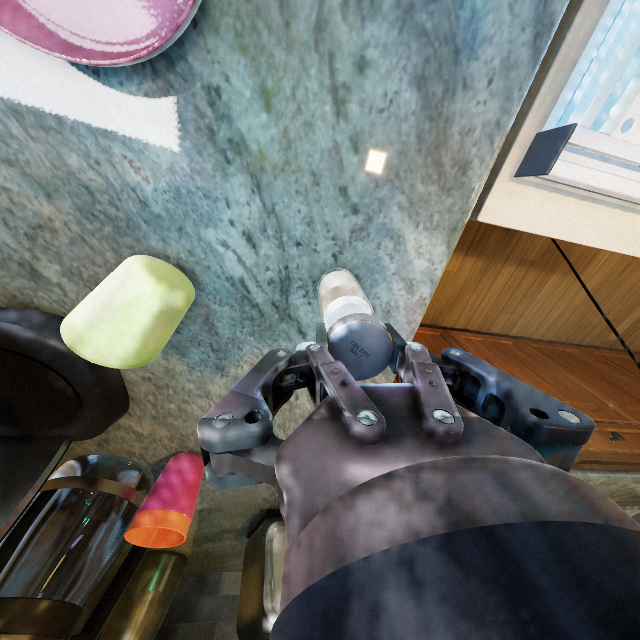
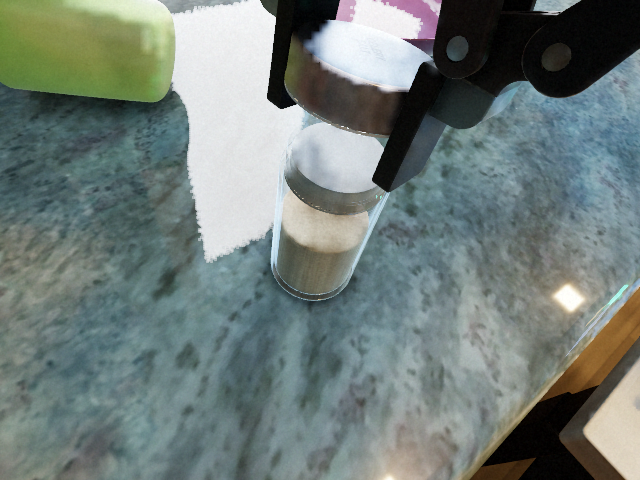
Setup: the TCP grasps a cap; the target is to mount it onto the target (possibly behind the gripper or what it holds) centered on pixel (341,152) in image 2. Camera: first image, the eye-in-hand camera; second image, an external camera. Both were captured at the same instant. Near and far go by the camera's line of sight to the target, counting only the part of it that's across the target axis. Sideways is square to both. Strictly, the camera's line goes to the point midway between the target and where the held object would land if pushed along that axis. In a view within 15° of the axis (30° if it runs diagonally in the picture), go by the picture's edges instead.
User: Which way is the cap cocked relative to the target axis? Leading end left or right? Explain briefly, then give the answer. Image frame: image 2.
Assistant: Leading end at (356, 97)
10 mm back along its center line: (366, 66)
If it were straight, that would be at (363, 68)
The difference has a component of 1.5 px right
At about 3.39 px/mm, that's 1.5 / 3.39 = 0.4 mm
Its rear end leans asin(0.4 / 10) = 2° that way, so its leading end points left
Answer: Left
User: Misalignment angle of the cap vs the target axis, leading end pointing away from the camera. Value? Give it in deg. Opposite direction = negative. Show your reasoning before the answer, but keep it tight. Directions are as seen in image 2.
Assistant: Leading end at (356, 97)
10 mm back along its center line: (366, 66)
If it were straight, that would be at (363, 68)
The difference has a component of 3.2 px away from the camera
At about 1.86 px/mm, that's 3.2 / 1.86 = 1.7 mm
Its rear end leans asin(1.7 / 10) = 10° that way, so its leading end points toward the camera
Answer: -10
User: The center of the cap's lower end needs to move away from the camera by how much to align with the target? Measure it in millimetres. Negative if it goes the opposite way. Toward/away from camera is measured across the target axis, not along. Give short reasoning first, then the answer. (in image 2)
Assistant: Image 2: leading end at (356, 97), target at (341, 152)
Image 1: leading end at (356, 342), target at (350, 324)
Let g be the gap along the axis, d the offset away from image 2's camera, and s the offset to the right in image 2
s ≈ -0.1 mm
In image 2 it looks 17.3 mm out along the axis: 0.75 g + 0.66 d = 17.3
In image 1 it looks 13.2 mm out along the axis: 0.55 g - 0.82 d - 0.16 s = 13.2
Solving: g = 23.4 mm, d = -0.4 mm
Answer: 0.4
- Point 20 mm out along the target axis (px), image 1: (355, 339)
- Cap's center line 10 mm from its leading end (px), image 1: (358, 349)
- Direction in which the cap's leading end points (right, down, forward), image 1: [-0.01, -0.35, 0.94]
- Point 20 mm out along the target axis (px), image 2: (354, 106)
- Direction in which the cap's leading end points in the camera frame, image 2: [-0.23, 0.67, 0.71]
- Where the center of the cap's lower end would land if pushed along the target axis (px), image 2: (341, 153)
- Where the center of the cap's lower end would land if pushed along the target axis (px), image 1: (350, 325)
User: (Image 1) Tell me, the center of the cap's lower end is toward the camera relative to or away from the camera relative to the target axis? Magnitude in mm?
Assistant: 0.4 mm away
